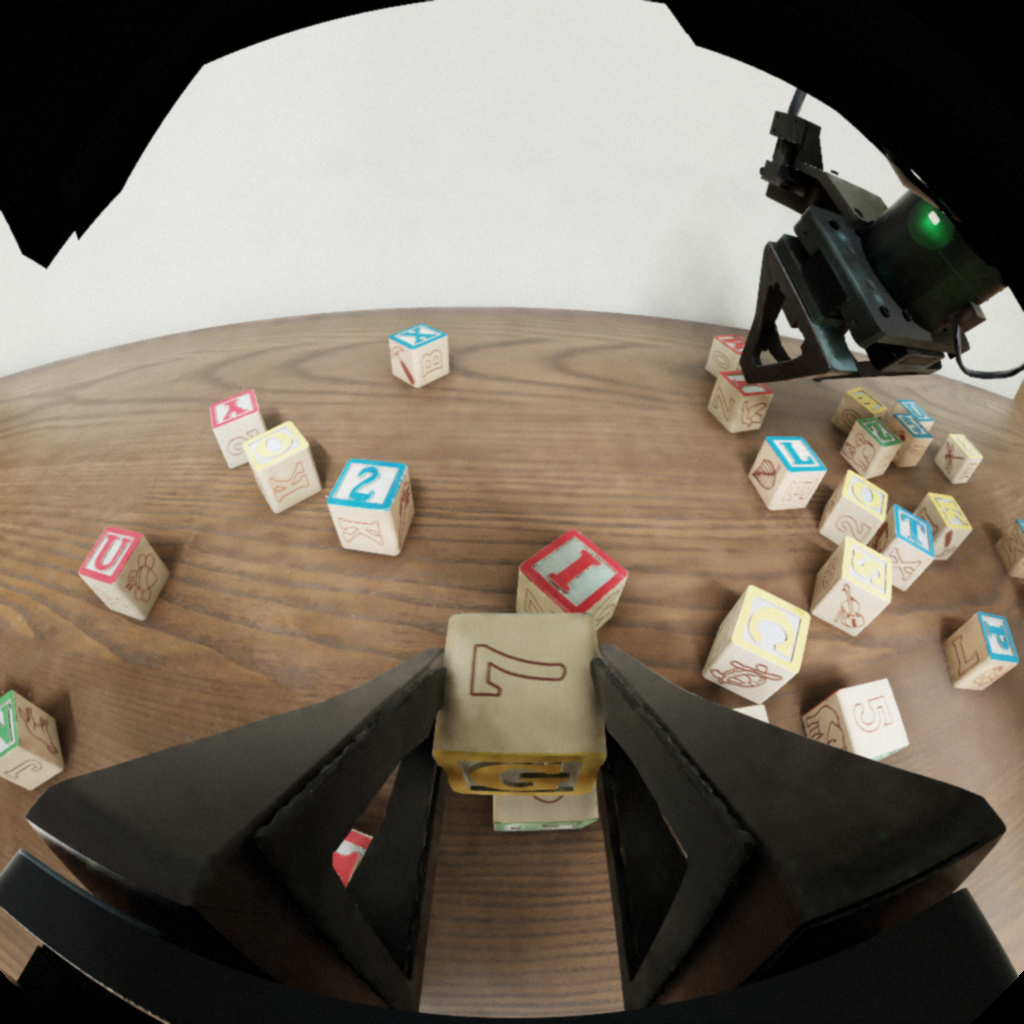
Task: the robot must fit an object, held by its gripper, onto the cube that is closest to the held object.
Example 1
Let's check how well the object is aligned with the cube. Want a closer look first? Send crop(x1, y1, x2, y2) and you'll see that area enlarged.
crop(410, 570, 730, 890)
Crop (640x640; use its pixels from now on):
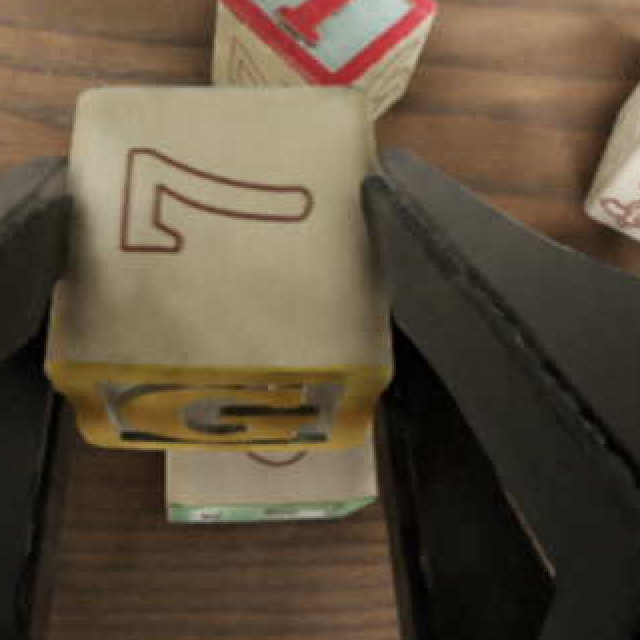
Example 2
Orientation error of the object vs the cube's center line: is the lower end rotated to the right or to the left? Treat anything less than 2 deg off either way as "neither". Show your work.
Lower end at [226, 331]
30 mm back along its center line: [220, 217]
If it were straight, that would be at [245, 241]
The difference has a component of 24.3 px to the left
At about 11.0 px/mm, that's 24.3 / 11.0 = 2.2 mm
Its upper end leans asin(2.2 / 30) = 4° that way, so its lower end points to the right
Answer: Right
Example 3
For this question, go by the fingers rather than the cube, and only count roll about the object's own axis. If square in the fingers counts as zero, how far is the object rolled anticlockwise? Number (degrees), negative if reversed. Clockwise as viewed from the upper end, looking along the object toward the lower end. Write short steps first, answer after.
Across its lower end, its midline runs from [101, 328] to [351, 329]
Square in the fingers, that would run from [101, 330] to [351, 327]
So it's rolled about 1° clockwise
Answer: -1
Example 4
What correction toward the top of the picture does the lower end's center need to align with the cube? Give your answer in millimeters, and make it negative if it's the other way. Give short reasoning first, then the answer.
Lower end at [226, 331], cube at [271, 405]
Gap along the axis ≈ 27.7 mm
Pushed straight on, it lands at [214, 382]
Its miss has a component of 23.9 px toward the top of the picture
Scale that way ≈ 6.5 px/mm
Offset = 23.9 / 6.5 = 3.7 mm
Answer: -3.7
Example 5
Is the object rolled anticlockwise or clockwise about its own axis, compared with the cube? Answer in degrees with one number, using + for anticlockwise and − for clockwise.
-2
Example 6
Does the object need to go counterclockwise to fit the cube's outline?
Yes
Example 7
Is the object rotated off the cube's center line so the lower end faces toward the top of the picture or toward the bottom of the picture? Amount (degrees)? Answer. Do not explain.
5 deg down
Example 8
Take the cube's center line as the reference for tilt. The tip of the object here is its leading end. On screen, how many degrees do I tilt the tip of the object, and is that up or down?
5°, up
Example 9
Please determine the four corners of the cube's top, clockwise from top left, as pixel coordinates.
[170, 310], [361, 306], [377, 499], [170, 507]
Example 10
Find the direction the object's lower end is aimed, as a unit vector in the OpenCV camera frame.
[0.04, 0.74, 0.67]
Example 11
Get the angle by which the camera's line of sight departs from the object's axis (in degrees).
21
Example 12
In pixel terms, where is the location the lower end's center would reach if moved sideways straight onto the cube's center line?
[295, 359]
